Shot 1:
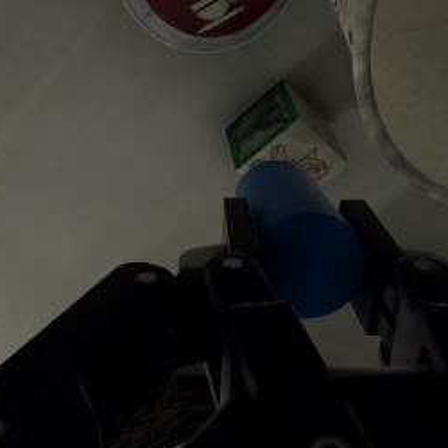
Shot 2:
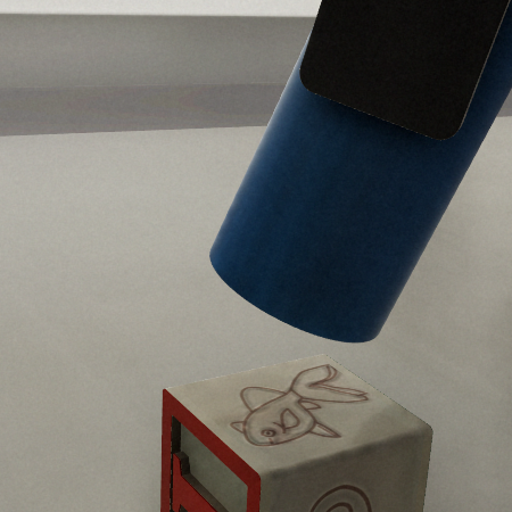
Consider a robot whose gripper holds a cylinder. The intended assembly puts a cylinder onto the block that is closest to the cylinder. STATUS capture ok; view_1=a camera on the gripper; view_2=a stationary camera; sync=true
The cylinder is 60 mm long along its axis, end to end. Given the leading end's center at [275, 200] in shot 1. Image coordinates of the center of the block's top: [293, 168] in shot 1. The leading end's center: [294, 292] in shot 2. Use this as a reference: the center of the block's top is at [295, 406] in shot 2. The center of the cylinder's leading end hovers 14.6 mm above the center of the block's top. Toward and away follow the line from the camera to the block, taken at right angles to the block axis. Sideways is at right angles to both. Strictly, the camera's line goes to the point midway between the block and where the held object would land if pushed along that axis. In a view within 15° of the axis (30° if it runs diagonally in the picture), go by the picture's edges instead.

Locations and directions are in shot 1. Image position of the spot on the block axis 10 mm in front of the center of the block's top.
[300, 184]
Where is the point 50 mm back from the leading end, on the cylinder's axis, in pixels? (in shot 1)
[301, 252]
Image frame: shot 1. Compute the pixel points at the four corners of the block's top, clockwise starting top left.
[235, 171], [300, 116], [351, 165], [288, 213]
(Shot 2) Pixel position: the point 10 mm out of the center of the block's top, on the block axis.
[299, 345]
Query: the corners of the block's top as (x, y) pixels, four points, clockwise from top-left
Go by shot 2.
[160, 385], [322, 351], [435, 427], [260, 475]
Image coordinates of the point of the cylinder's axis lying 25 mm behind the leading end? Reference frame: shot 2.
[367, 148]
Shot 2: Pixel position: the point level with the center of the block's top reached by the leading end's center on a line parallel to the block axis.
[288, 377]
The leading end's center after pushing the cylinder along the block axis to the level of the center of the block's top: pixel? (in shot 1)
[267, 176]
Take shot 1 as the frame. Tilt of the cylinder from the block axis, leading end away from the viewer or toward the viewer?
away
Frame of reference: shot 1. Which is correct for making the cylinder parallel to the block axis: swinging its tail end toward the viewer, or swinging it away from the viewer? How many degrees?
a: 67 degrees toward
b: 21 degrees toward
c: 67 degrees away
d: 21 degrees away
d
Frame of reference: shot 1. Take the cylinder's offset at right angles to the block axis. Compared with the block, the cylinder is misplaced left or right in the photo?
Left
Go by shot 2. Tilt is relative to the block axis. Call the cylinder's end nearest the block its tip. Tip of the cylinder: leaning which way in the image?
Left
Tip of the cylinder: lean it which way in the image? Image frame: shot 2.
Right
